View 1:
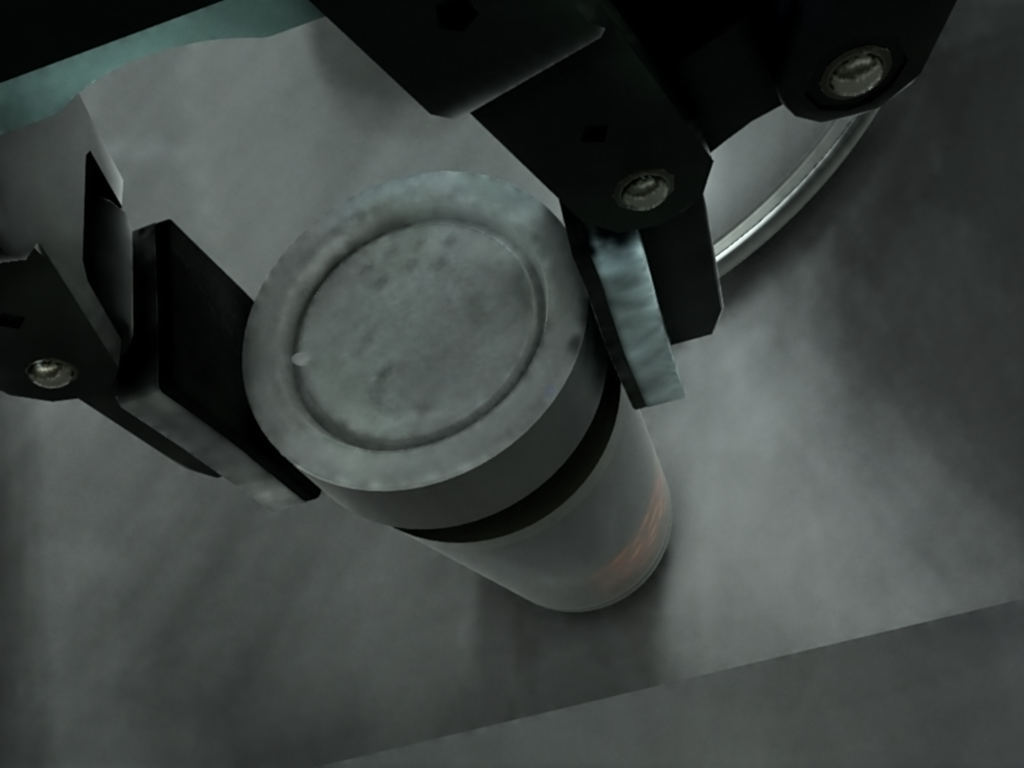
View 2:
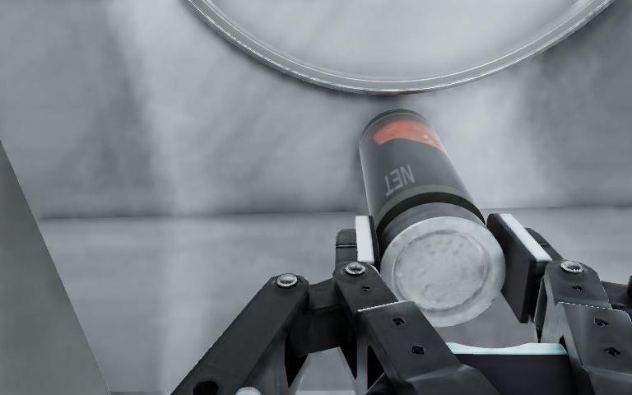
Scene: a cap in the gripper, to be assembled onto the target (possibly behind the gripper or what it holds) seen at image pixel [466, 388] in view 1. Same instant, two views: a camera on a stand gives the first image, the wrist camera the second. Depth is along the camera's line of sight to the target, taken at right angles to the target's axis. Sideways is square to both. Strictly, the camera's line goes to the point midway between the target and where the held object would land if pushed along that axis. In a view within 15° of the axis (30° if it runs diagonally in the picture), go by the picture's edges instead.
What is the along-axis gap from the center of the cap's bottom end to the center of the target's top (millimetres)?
9 mm
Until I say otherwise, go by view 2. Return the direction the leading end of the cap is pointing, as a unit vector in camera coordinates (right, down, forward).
[0.04, -0.36, 0.93]
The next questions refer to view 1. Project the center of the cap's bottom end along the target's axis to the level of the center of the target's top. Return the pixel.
[463, 392]
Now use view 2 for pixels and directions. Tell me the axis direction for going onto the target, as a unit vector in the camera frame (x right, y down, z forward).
[0.03, -0.51, 0.86]
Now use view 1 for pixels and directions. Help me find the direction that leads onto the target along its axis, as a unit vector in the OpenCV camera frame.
[0.23, 0.30, 0.93]
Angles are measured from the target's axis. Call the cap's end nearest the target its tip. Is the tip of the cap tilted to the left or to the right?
The tip is tilted to the right.
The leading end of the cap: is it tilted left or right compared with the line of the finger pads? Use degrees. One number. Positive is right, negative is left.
0
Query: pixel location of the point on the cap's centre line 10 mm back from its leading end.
[414, 330]
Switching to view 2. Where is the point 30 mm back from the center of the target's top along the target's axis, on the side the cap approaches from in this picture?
[448, 296]
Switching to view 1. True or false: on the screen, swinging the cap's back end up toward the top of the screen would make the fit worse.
True
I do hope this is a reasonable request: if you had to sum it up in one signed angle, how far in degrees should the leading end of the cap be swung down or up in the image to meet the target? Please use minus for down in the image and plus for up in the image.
+9°
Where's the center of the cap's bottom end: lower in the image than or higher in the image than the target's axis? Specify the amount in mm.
lower, 1 mm
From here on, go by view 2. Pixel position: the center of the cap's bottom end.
[433, 256]
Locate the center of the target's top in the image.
[429, 239]
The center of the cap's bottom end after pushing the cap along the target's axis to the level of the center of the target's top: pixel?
[428, 240]
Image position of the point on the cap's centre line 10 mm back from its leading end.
[439, 271]
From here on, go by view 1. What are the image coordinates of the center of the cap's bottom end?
[442, 370]
